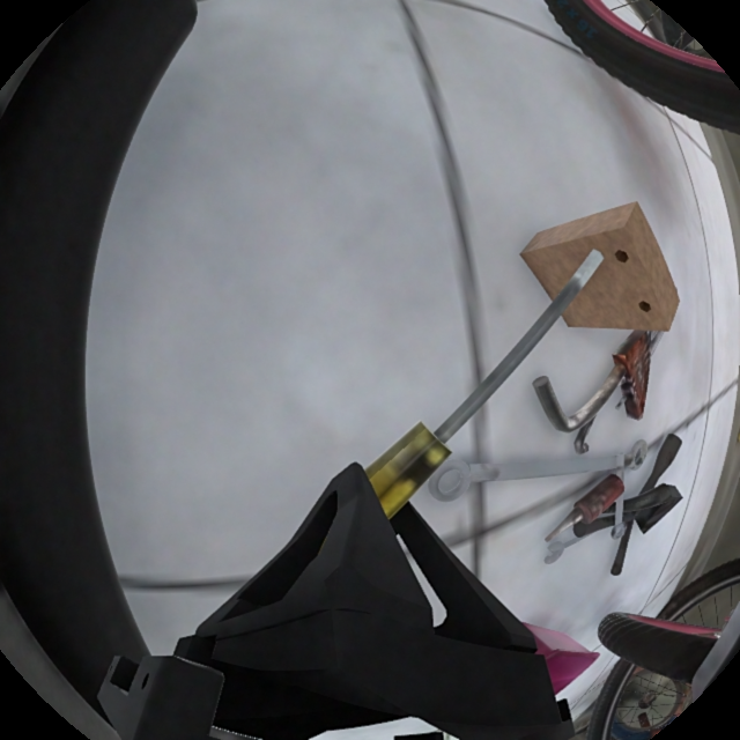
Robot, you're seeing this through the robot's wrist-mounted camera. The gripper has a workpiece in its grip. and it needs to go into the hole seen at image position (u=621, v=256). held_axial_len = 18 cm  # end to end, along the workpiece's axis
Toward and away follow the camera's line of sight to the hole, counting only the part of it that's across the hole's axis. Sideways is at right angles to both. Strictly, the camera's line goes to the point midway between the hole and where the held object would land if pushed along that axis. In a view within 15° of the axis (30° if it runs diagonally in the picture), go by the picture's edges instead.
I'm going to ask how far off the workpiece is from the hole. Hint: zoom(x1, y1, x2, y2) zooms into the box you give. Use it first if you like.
zoom(520, 140, 700, 320)
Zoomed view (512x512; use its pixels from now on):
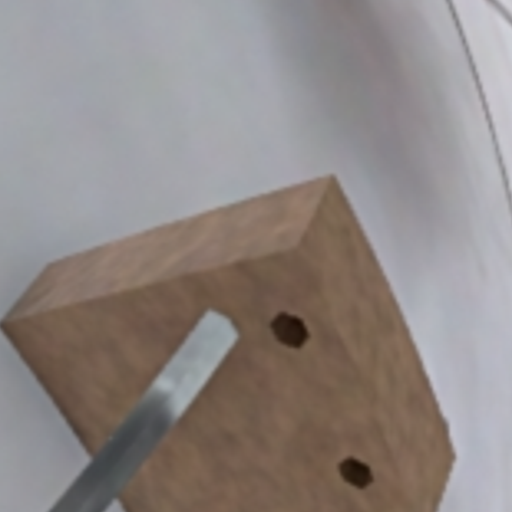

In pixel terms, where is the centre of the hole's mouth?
(289, 330)

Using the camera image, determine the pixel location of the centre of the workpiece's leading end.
(220, 327)

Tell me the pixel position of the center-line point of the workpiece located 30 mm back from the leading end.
(116, 466)

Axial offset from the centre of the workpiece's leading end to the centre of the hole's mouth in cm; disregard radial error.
2.5 cm

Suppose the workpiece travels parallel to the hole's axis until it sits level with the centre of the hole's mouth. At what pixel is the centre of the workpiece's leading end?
(272, 239)

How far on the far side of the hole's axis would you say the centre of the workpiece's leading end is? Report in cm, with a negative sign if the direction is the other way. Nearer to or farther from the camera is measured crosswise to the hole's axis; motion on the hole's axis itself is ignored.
-1.5

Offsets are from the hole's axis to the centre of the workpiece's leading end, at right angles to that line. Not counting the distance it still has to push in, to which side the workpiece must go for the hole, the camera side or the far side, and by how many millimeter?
To the far side, 15 mm.

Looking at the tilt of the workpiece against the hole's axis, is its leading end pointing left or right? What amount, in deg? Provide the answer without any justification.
Right, 3 degrees

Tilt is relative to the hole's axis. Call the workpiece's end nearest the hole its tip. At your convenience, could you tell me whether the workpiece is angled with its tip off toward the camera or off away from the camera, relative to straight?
Toward
